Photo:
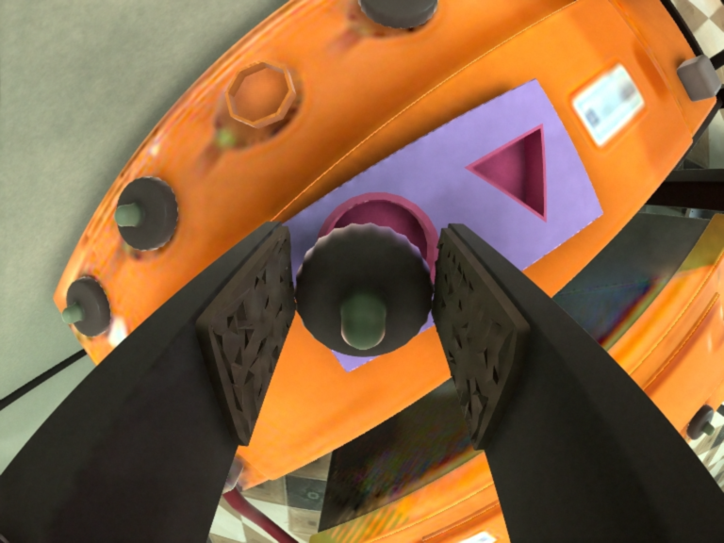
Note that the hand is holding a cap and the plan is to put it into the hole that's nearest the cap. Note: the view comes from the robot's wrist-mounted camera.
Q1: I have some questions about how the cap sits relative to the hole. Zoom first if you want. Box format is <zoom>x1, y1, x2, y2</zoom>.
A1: <zoom>280, 180, 500, 400</zoom>
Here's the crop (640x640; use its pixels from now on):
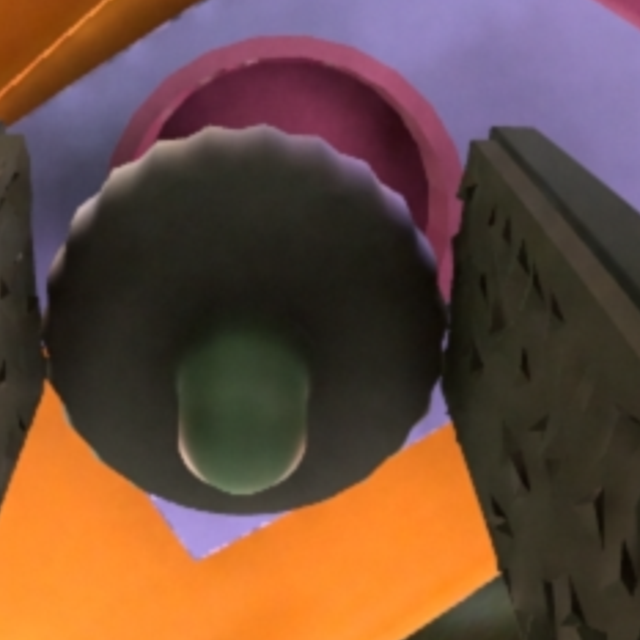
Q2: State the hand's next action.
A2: Tilt the cap's rear end 11.3° toward the top of the picture, pivoting on its leading end. Shift the cap 4 mm to the right and 5 mm toward the top of the picture. Then slide it straight in.
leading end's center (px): (245, 309)
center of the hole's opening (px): (285, 222)
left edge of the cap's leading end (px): (54, 308)
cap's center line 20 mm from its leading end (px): (242, 425)
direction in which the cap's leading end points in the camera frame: [0.02, -0.39, 0.92]
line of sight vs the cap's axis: 25.5°
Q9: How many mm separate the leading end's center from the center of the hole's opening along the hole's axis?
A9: Can't tell exactly when looking along the axis: roughly 18 to 30 mm. A side view would settle it.
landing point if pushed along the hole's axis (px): (251, 261)
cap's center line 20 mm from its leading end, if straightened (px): (235, 377)
